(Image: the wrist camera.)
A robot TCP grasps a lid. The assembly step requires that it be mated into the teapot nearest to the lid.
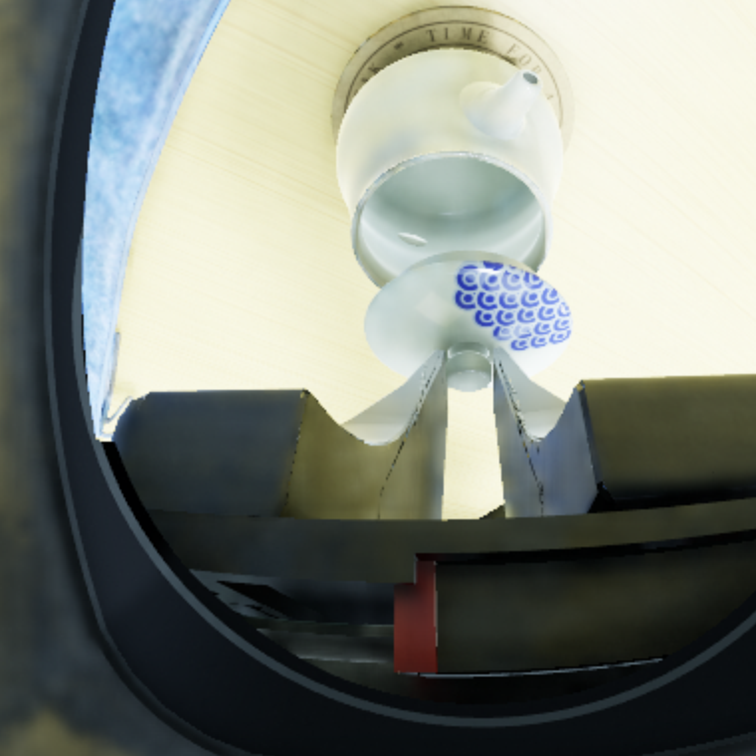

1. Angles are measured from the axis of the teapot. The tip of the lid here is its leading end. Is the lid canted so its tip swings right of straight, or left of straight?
Right

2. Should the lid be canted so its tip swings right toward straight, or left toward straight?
Left

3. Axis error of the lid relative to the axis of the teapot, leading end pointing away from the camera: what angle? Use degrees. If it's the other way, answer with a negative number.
-5.4

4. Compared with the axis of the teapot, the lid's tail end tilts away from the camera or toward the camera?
Away

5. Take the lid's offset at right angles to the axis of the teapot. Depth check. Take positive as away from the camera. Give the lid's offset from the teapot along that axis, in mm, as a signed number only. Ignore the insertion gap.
+18.1

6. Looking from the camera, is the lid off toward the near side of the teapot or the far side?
Far side

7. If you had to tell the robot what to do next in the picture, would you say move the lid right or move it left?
I'd say move it left.

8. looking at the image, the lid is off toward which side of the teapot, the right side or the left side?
the right side

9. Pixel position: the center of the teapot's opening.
(452, 240)

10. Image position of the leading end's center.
(468, 306)

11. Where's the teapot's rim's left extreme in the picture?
(357, 247)

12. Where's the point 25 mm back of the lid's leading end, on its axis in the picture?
(468, 373)

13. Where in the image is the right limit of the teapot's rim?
(547, 236)

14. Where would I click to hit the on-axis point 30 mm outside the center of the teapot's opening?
(455, 310)

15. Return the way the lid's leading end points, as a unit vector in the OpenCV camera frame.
[-0.05, -0.84, 0.54]

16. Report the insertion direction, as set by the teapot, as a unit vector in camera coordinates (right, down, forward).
[-0.11, -0.78, 0.61]

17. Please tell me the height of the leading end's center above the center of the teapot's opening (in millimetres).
10.7 mm

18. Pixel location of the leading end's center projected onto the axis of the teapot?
(453, 263)

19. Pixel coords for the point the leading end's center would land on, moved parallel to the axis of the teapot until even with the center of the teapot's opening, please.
(466, 283)

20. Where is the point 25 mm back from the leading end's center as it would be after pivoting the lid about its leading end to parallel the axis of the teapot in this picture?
(472, 368)
